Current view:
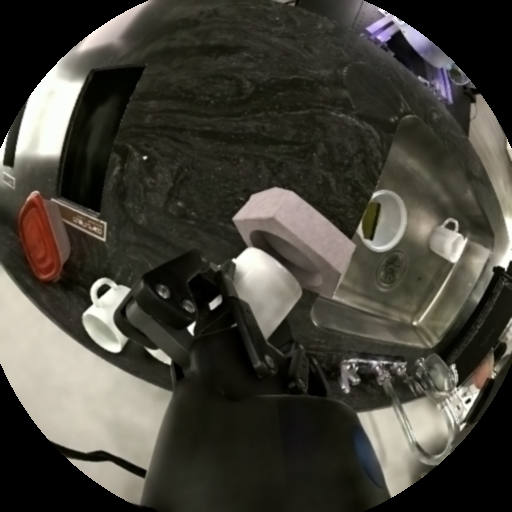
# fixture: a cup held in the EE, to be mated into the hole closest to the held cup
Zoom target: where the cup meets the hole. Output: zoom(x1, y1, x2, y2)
zoom(220, 200, 350, 330)
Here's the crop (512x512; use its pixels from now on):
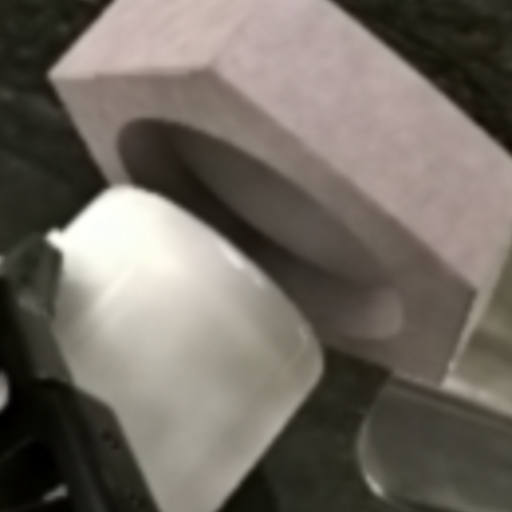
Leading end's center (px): [213, 282]
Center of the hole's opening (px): [252, 237]
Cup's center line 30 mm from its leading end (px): [129, 378]
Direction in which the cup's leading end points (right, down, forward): [0.66, -0.71, 0.26]
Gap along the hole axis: 5.6 mm
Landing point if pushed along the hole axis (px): [227, 263]
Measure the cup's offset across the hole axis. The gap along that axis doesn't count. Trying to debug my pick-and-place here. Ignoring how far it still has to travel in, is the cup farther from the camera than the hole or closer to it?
Farther
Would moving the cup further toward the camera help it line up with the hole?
Yes
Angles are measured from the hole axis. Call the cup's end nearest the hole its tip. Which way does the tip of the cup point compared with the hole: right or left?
Right
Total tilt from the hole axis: 5°
